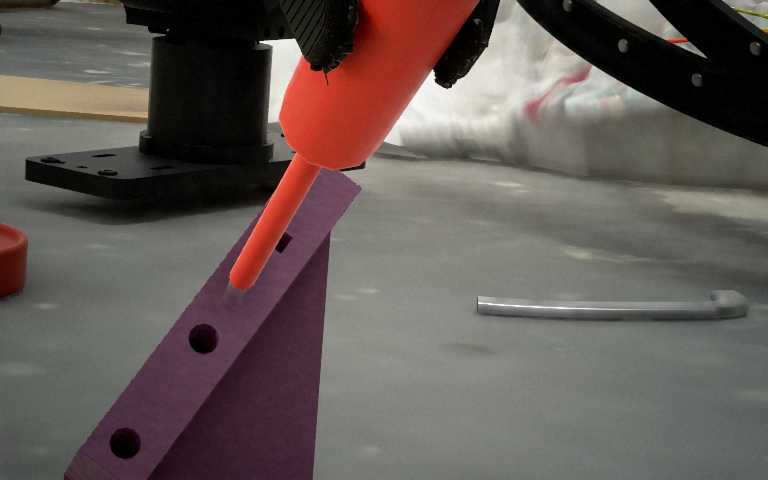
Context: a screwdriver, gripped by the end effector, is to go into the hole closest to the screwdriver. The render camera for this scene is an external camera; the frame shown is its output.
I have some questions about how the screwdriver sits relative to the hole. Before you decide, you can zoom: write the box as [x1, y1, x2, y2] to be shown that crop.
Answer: [150, 230, 310, 390]
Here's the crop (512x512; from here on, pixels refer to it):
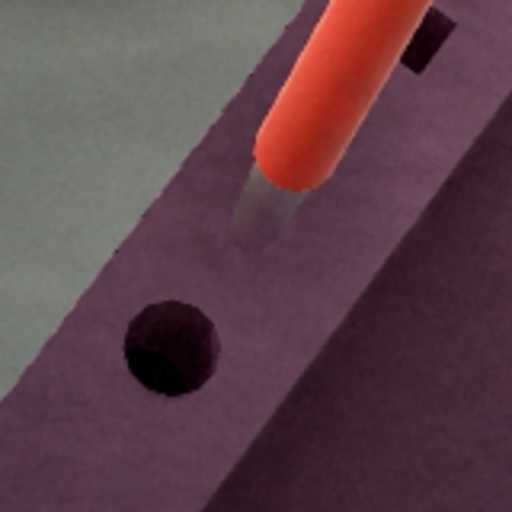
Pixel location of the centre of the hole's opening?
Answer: [172, 347]
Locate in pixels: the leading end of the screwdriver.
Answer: [249, 233]
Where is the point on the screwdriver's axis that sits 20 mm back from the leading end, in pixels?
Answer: [313, 120]
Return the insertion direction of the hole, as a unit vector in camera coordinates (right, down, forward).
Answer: [-0.25, 0.28, 0.93]
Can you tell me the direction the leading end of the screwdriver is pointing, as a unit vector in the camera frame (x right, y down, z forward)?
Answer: [-0.29, 0.43, 0.86]
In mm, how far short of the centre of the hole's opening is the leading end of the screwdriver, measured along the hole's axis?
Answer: 6.2 mm
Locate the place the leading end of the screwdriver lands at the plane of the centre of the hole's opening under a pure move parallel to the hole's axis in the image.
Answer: [234, 253]
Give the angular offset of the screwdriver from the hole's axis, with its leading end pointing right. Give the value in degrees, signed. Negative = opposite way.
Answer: -3
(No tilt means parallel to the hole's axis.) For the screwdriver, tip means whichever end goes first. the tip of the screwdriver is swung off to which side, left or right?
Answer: left
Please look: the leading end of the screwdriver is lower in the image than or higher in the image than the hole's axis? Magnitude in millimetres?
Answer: Higher, 7.4 mm
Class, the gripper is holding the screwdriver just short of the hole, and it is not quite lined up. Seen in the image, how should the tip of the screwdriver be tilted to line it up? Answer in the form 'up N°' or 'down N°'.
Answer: up 9°
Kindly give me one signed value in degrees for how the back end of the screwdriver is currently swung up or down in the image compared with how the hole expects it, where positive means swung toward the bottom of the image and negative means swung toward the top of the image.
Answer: -9°
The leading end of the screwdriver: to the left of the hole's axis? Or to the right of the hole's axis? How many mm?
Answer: Right, 4.5 mm
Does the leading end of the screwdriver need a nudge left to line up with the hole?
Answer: Yes
